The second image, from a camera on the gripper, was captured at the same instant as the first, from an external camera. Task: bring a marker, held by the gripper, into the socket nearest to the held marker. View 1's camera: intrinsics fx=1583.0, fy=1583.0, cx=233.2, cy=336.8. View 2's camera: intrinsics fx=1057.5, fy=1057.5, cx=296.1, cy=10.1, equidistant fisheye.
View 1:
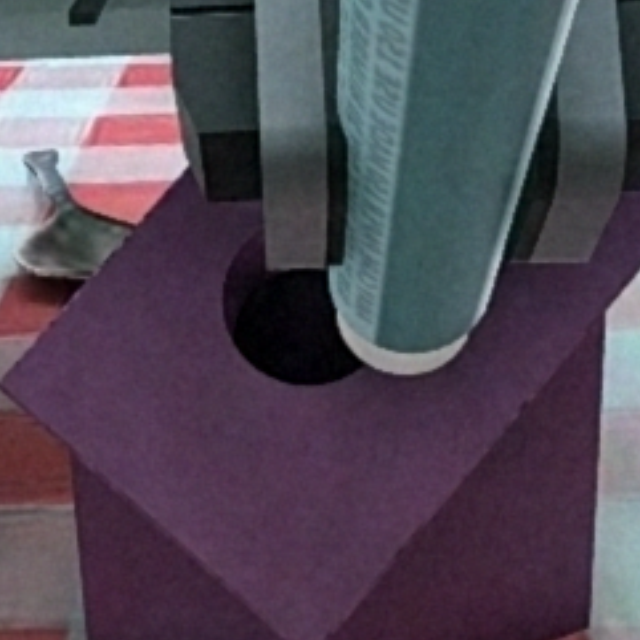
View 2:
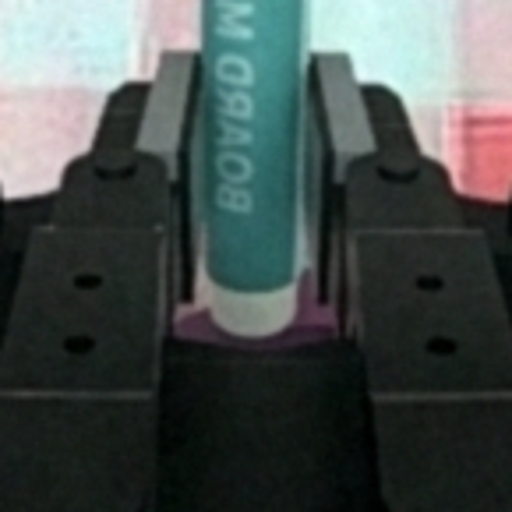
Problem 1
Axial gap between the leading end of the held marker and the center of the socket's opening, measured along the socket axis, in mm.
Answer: 5 mm
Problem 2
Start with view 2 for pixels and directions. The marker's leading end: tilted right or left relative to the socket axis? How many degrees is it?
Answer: 0°
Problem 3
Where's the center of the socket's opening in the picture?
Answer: (312, 347)
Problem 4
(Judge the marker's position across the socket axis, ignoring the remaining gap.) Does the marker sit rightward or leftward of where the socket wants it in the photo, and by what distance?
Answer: Leftward, 10 mm
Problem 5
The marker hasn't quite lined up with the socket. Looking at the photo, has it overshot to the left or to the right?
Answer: It has overshot to the left.
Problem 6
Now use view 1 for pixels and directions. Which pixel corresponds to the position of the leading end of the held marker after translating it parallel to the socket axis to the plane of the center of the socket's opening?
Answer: (400, 320)
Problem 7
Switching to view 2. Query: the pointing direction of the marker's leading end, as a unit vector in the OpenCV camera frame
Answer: [-0.03, 0.94, 0.35]
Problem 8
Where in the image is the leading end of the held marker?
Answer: (252, 314)
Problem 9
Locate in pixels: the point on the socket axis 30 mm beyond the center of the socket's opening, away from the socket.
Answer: (317, 173)
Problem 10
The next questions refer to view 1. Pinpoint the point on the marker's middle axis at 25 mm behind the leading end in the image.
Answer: (420, 213)
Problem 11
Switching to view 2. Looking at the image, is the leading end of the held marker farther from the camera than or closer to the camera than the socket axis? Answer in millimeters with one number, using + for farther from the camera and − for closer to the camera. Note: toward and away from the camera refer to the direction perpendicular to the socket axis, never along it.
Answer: 2
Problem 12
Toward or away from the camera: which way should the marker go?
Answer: Toward the camera
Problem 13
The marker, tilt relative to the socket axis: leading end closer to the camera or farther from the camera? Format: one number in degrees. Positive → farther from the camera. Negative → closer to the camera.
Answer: 13
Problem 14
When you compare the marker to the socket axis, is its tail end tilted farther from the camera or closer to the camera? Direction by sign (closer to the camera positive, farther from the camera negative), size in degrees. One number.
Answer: 13
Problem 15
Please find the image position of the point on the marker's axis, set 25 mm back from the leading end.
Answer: (253, 184)
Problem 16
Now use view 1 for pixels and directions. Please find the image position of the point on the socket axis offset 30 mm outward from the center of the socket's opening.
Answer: (310, 252)
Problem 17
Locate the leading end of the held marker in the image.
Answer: (403, 314)
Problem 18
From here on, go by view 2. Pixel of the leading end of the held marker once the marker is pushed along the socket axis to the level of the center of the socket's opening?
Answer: (252, 340)
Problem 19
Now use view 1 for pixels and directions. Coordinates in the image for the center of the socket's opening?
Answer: (307, 300)
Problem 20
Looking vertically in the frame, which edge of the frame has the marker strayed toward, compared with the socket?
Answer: The bottom edge
